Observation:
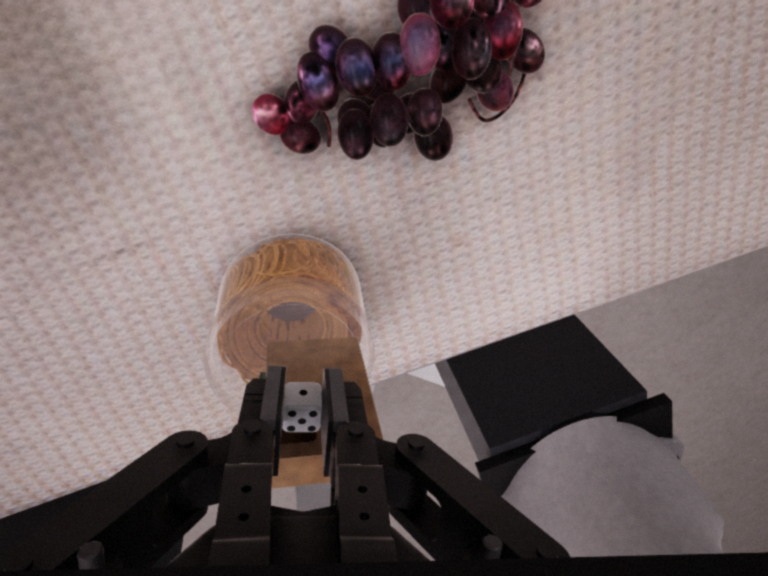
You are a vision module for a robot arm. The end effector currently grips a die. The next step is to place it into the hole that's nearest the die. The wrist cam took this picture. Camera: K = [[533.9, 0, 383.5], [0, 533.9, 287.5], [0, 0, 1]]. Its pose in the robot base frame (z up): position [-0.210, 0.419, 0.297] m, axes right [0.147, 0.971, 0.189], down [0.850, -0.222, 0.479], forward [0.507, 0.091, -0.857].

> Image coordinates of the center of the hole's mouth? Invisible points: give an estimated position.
[296, 428]
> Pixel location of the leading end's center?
[301, 420]
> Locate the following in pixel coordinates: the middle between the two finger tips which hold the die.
[303, 398]
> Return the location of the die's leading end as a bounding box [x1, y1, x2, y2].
[282, 407, 319, 434]
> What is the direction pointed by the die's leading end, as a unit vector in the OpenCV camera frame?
[-0.14, 0.84, 0.52]
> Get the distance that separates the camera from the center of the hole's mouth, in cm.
23.0 cm
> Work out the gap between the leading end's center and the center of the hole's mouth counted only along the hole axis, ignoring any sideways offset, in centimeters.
0.68 cm
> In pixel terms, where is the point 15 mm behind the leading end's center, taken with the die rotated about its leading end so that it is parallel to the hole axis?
[300, 391]
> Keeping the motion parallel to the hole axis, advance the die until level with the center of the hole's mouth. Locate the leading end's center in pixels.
[301, 433]
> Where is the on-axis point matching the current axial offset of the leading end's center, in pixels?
[296, 415]
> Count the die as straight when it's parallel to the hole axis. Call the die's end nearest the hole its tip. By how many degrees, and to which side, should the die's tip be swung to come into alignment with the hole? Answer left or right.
4 degrees, right
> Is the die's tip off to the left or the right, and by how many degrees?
The left, 4°
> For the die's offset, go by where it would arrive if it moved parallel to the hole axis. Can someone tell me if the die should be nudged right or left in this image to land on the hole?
It should be nudged left.
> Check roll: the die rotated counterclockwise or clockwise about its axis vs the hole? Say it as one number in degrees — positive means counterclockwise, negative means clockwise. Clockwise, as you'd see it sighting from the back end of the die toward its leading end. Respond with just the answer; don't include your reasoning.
-3
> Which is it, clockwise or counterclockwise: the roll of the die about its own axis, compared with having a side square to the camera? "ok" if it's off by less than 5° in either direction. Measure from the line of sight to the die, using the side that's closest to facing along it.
ok
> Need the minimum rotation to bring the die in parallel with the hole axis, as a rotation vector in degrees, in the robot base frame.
[-1, -4, 4]
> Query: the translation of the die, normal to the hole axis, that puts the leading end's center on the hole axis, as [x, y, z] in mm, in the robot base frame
[-0.4, -1.7, -3.1]
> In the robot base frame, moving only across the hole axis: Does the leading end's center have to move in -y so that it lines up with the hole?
Yes
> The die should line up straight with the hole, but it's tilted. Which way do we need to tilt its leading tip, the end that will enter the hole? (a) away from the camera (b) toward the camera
b
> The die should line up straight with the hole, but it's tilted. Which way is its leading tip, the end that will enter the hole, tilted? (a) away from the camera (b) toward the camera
a
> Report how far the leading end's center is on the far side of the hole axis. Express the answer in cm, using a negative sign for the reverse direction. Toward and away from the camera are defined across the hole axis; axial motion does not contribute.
-0.31
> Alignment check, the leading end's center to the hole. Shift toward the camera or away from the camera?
Away
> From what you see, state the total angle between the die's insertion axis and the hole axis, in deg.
5°
